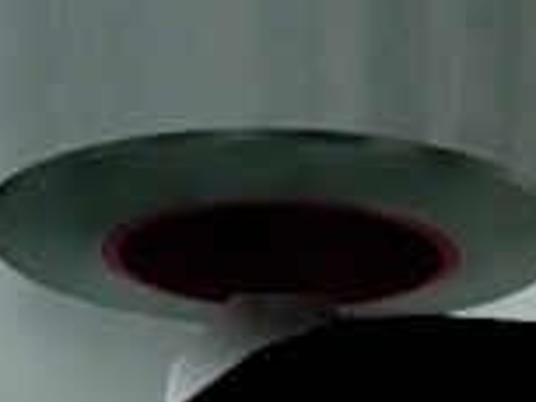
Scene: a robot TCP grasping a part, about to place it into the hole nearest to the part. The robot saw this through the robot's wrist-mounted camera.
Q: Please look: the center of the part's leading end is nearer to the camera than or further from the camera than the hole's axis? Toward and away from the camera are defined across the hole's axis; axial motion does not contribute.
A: nearer
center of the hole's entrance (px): (282, 266)
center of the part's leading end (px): (279, 293)

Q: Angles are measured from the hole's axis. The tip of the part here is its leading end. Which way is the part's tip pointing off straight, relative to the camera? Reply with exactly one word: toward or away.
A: toward

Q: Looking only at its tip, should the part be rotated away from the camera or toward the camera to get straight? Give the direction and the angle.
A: Away from the camera, 14.1°
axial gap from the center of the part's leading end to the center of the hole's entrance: 3.6 mm
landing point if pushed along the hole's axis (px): (279, 255)
